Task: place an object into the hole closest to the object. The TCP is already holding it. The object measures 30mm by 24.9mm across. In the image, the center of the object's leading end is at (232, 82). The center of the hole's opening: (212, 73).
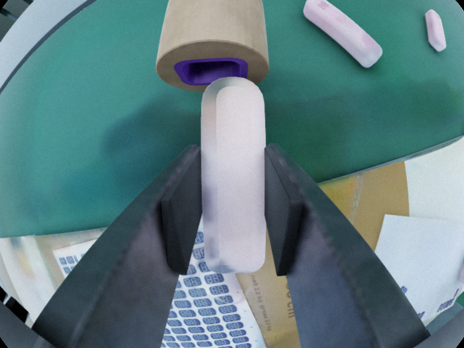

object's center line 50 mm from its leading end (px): (233, 179)
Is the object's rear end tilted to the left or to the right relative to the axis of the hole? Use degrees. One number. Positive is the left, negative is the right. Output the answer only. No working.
-1
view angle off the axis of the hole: 62°
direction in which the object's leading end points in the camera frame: [-0.01, -1.00, -0.03]
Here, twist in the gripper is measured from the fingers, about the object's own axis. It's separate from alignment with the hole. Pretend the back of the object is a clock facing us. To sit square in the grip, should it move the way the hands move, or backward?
It should move backward, 4°.
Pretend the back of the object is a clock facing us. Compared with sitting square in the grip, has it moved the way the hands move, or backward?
It has moved the way the hands move, 4°.
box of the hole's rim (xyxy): [181, 61, 240, 83]
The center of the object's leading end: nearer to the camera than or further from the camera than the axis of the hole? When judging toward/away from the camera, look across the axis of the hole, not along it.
nearer
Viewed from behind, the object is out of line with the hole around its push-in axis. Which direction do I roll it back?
Counterclockwise
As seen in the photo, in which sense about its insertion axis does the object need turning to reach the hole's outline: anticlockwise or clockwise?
anticlockwise
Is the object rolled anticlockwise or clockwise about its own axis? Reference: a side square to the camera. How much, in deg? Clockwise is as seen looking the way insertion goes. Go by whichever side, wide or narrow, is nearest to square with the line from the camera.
clockwise, 3°
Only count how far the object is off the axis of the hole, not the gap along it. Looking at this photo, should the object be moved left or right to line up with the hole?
It should be moved left.
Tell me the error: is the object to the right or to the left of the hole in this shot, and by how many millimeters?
To the right, 10.6 millimeters
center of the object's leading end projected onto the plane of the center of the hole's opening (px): (232, 71)
